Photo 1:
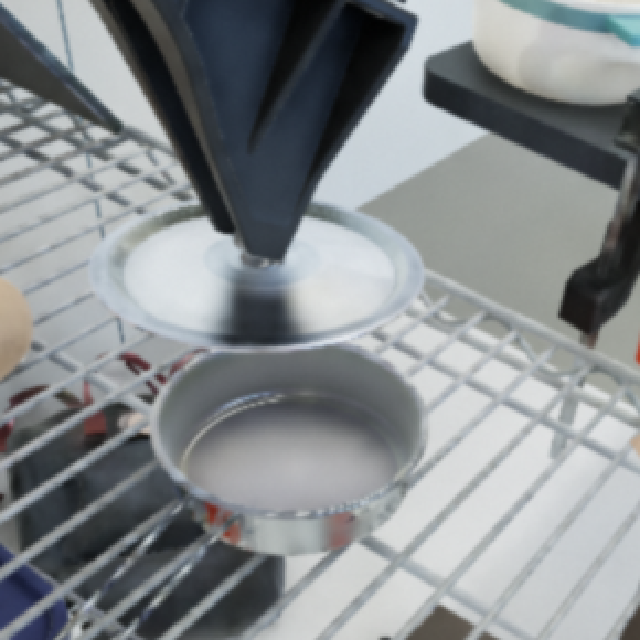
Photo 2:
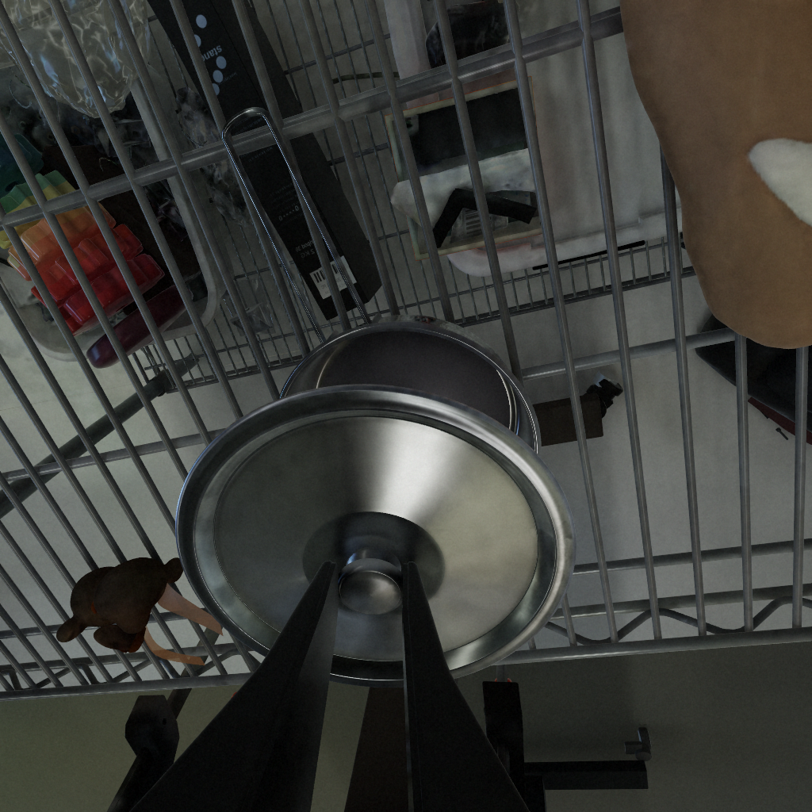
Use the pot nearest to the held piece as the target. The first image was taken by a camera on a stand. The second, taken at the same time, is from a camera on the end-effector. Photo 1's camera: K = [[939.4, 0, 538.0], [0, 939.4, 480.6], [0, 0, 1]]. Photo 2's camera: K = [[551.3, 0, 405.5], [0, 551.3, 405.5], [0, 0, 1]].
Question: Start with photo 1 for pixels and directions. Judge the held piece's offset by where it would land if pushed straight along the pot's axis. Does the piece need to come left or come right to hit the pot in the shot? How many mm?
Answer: Right, 8.0 mm
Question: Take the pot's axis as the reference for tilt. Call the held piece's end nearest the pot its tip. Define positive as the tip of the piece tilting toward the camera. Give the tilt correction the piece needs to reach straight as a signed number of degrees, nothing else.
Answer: -6
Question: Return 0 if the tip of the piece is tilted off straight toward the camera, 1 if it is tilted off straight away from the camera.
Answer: 0
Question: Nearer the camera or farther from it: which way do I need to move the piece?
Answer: Farther from it.
